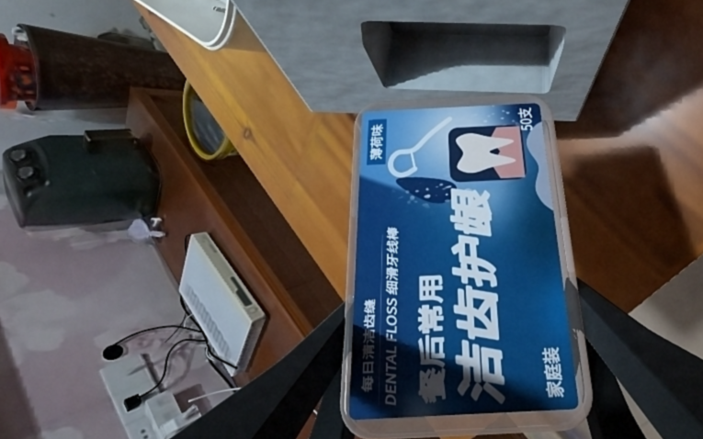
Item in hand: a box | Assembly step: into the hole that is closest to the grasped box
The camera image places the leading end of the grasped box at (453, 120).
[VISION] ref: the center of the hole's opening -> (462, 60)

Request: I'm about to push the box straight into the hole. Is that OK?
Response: No. Tilt the box's tail end 7 deg left, pivoting on its leading end. Move the box 1.4 mm right and 7.4 mm towards the camera. Then guide it straight in.
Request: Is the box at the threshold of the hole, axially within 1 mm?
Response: no
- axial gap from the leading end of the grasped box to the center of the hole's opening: 18.2 mm
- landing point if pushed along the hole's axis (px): (456, 74)
